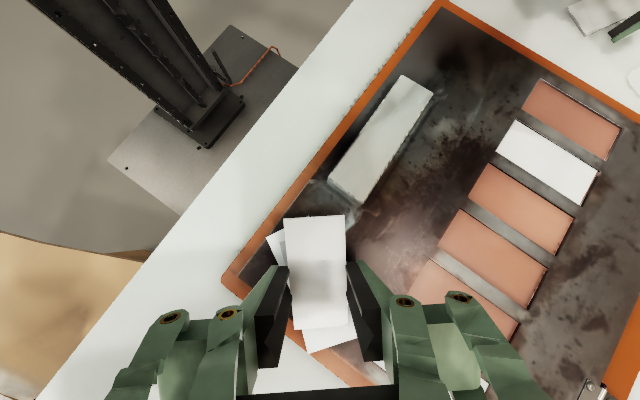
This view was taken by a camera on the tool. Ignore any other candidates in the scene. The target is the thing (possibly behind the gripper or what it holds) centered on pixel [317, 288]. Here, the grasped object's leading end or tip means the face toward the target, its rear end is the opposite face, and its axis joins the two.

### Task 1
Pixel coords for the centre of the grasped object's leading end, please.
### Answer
(317, 274)
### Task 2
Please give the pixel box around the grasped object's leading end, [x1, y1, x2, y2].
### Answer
[283, 214, 347, 327]
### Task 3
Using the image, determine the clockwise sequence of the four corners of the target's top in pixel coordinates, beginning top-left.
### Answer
(278, 241), (327, 227), (359, 338), (307, 354)
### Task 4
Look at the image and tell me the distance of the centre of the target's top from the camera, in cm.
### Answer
15.3 cm
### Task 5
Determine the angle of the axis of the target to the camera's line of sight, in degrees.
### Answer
15°
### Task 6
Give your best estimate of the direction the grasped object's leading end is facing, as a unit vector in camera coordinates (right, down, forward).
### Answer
[-0.03, -0.22, 0.97]
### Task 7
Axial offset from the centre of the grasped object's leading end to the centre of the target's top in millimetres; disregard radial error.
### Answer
Unclear when looking along the axis: about 9 to 25 mm. A side view would help.
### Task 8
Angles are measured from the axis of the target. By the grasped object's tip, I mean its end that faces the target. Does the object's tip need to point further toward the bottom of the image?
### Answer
Yes
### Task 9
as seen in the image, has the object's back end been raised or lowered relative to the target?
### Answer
it's been lowered.
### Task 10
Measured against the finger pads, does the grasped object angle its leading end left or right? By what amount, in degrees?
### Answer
Can't tell exactly from this view: probably between 35° left and 27° right. A closer look or another angle would help.
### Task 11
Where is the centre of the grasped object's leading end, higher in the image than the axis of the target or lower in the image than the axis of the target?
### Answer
Higher
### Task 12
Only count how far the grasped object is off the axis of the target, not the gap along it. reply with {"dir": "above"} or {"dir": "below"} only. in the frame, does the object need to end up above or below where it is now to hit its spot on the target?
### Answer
{"dir": "below"}
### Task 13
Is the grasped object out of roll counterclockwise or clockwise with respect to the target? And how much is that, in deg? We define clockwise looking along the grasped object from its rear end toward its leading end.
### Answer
Clockwise, 12°
